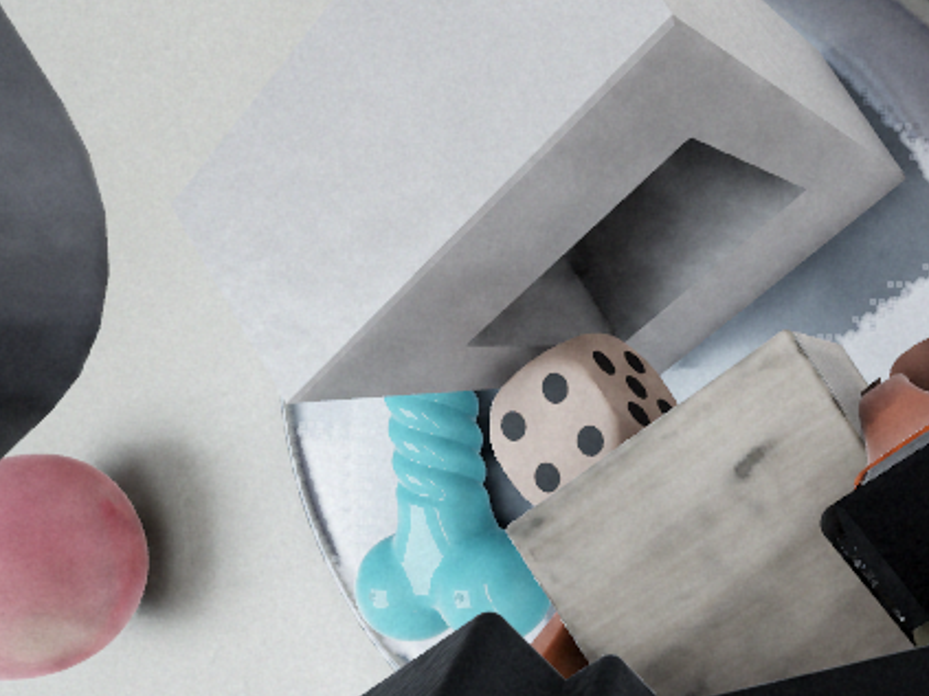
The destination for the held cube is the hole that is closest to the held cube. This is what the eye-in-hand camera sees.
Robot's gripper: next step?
Tilt the held cube's back end 3.1 degrees closer to the camera, pivoting on its leading end. Turn it 8.5 degrees counterclockwise, as seen from its back end. Shift the held cube 8.9 mm right and 18.5 mm farther from the camera. Then slide it straight in.

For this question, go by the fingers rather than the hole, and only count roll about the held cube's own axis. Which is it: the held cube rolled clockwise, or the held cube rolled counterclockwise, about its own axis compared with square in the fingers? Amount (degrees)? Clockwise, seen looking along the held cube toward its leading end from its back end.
2.3 degrees clockwise

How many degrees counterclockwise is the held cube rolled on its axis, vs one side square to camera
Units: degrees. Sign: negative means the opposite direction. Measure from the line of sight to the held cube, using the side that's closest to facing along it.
15.5
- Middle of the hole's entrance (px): (649, 261)
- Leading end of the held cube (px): (690, 424)
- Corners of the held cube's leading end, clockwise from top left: (501, 528), (786, 326), (840, 342), (627, 490)
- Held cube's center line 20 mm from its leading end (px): (761, 532)
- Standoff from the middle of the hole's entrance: 32.3 mm
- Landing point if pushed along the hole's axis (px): (583, 256)
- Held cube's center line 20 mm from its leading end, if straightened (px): (760, 533)
